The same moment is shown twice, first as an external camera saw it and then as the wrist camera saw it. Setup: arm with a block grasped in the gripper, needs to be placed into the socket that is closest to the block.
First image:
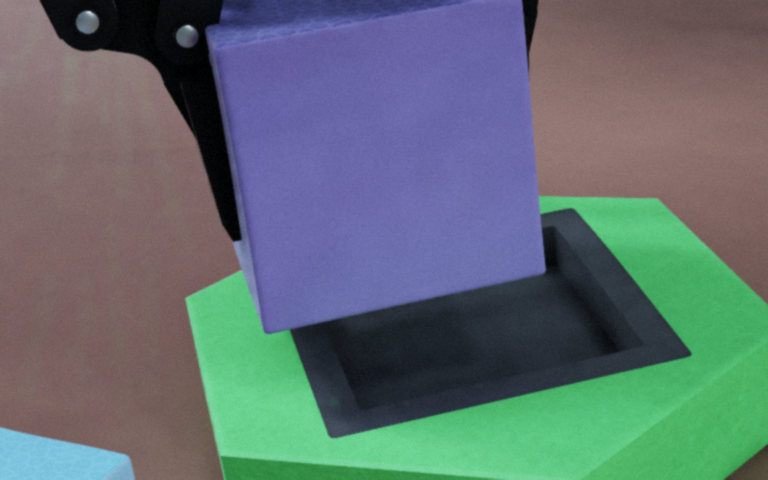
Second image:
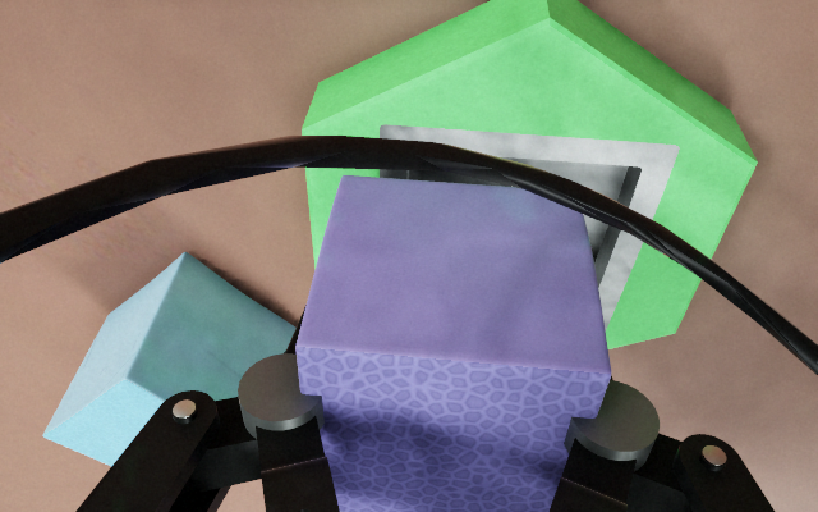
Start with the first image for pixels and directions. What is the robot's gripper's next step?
Swing the block's rear end 3.9 degrees towards the camera, pivoting on its leading end. Shift the block 17.9 mm right. Then slide it straight in.

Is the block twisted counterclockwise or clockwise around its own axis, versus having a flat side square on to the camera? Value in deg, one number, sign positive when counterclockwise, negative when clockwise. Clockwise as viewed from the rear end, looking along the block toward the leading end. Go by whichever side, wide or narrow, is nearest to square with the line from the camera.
9.2
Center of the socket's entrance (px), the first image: [466, 308]
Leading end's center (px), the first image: [379, 253]
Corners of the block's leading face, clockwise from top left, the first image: [229, 234], [473, 184], [553, 274], [263, 337]
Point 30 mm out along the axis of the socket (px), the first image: [453, 189]
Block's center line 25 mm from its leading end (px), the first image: [364, 147]
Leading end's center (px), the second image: [450, 270]
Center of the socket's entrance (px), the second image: [508, 243]
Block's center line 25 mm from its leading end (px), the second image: [447, 334]
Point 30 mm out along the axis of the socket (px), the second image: [511, 317]
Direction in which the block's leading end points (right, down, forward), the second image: [0.08, -0.63, 0.77]
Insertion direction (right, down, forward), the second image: [0.08, -0.69, 0.72]
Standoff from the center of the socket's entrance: 16.9 mm
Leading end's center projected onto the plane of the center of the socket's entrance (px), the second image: [452, 231]
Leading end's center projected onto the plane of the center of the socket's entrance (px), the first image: [388, 318]

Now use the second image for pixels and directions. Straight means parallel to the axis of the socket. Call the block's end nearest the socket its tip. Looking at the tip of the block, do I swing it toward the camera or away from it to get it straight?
Toward

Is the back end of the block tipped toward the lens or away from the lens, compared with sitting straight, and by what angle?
Toward the lens, 3.9°
